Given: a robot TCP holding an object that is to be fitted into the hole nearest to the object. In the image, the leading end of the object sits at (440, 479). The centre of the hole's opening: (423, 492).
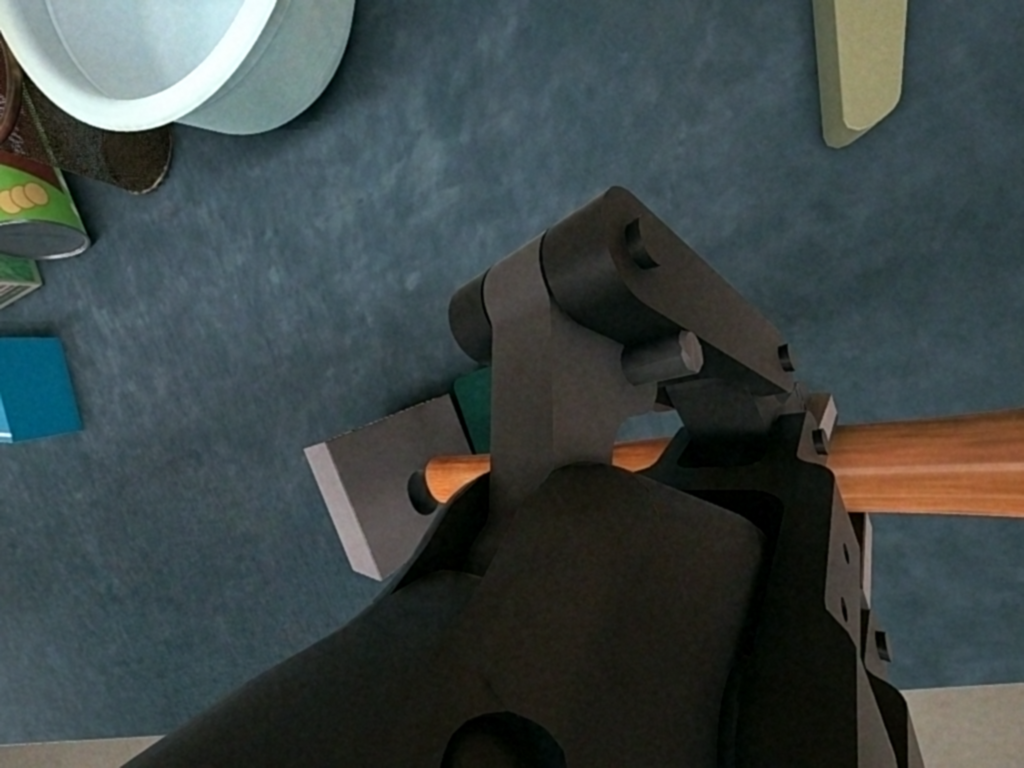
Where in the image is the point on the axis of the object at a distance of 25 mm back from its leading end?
(463, 478)
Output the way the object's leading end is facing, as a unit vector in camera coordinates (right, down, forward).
[-0.67, 0.20, 0.71]
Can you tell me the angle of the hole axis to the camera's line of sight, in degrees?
29
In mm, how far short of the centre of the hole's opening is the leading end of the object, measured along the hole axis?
19.1 mm
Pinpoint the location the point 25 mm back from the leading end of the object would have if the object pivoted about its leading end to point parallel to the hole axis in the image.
(462, 478)
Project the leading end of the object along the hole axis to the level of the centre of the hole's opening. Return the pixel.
(424, 480)
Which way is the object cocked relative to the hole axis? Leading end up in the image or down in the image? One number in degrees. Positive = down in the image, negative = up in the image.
0
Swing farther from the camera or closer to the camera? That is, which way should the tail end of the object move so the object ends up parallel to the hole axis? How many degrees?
1° closer
